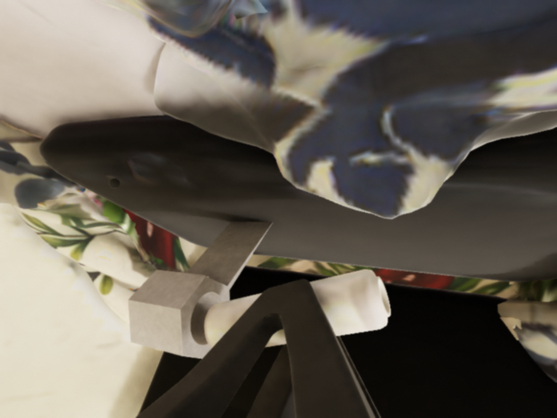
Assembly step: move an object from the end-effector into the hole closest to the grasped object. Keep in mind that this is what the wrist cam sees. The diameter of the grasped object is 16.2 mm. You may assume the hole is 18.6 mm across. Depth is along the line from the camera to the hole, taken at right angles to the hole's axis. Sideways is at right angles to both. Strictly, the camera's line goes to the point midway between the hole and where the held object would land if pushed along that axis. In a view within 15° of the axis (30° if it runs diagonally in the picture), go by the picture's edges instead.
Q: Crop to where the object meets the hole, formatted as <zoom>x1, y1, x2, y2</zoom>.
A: <zoom>120, 158, 380, 418</zoom>
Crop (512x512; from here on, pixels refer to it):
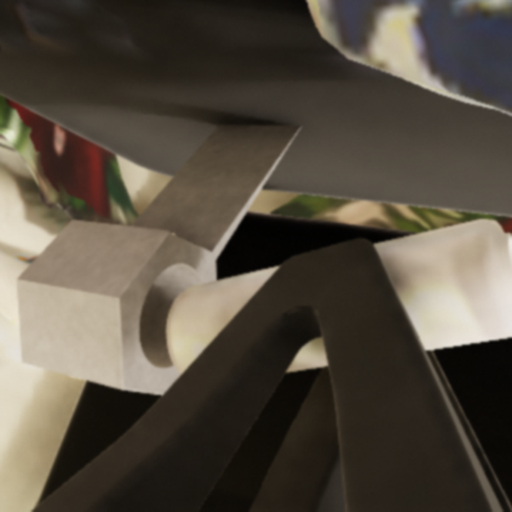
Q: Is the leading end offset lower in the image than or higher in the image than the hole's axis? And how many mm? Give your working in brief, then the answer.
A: Leading end at [187, 336], hole at [174, 314]
Gap along the axis ≈ 7.4 mm
Pushed straight in, it lands at [155, 329]
Its miss has a component of 18.4 px toward the bottom of the picture
Scale that way ≈ 5.87 px/mm
Offset = 18.4 / 5.87 = 3.1 mm
Answer: Lower, 3.1 mm
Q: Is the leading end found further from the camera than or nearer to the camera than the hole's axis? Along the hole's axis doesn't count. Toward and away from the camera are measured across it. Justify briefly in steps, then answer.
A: Leading end at [187, 336], hole at [174, 314]
Gap along the axis ≈ 7.4 mm
Pushed straight in, it lands at [155, 329]
Its miss has a component of 15.0 px nearer to the camera
Scale that way ≈ 3.42 px/mm
Offset = 15.0 / 3.42 = 4.4 mm
Answer: Nearer
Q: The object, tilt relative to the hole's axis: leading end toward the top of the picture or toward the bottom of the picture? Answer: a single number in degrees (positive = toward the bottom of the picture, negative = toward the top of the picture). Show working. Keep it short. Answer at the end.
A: Leading end at [187, 336]
50 mm back along its center line: [464, 282]
If it were straight, that would be at [475, 396]
The difference has a component of 109.4 px toward the top of the picture
At about 7.46 px/mm, that's 109.4 / 7.46 = 14.7 mm
Its back end leans asin(14.7 / 50) = 17° that way, so its leading end points toward the bottom of the picture
Answer: 17
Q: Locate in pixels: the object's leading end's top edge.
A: [188, 294]
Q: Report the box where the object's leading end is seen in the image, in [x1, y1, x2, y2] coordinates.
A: [160, 293, 213, 381]
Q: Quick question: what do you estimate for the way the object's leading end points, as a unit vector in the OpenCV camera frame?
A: [-0.87, 0.30, 0.39]
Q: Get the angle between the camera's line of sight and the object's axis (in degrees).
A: 52°
